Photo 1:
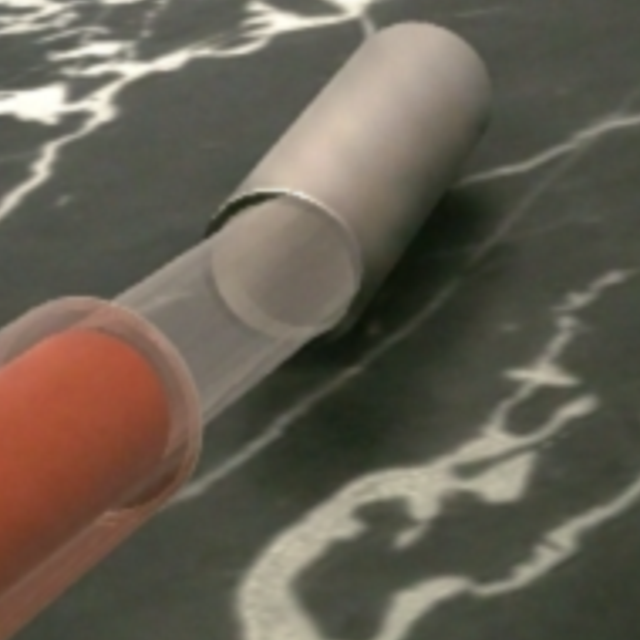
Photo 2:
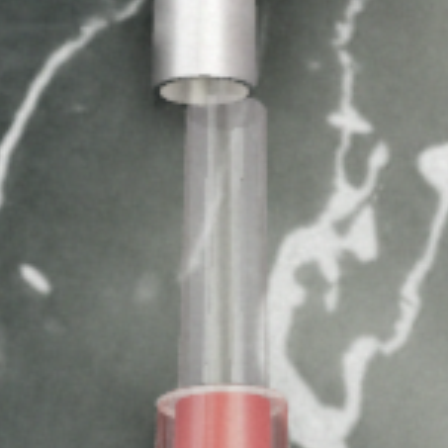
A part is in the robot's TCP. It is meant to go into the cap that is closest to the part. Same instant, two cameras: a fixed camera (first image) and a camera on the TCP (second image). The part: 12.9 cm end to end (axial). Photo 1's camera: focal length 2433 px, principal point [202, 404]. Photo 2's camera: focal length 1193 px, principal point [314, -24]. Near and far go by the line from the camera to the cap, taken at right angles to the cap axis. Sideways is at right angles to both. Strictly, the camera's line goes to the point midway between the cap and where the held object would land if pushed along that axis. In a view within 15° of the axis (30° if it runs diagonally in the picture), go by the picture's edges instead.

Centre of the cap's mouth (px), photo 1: [282, 272]
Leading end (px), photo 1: [297, 261]
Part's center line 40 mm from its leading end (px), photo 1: [71, 427]
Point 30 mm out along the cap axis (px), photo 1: [141, 455]
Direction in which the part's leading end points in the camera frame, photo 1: [0.39, -0.31, 0.87]
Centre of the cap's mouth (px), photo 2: [204, 92]
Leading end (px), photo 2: [226, 112]
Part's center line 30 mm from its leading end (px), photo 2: [223, 342]
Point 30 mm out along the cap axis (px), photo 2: [202, 323]
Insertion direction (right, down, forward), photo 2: [-0.03, -0.92, 0.39]
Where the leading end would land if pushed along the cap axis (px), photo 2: [226, 86]
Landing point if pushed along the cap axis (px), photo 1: [312, 242]
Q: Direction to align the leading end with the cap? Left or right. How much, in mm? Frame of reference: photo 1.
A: Left, 0.5 mm
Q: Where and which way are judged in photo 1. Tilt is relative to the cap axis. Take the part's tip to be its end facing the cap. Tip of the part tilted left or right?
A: Right
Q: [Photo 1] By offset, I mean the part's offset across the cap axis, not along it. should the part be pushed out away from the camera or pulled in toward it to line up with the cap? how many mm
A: pushed out away from the camera, 3.8 mm
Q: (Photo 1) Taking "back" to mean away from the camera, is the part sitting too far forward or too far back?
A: too far forward
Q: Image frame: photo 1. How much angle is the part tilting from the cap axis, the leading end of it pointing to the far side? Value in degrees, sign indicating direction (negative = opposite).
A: 7
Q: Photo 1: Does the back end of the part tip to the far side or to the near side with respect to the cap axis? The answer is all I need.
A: Near side
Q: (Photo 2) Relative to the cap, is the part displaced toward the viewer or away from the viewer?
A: Toward the viewer
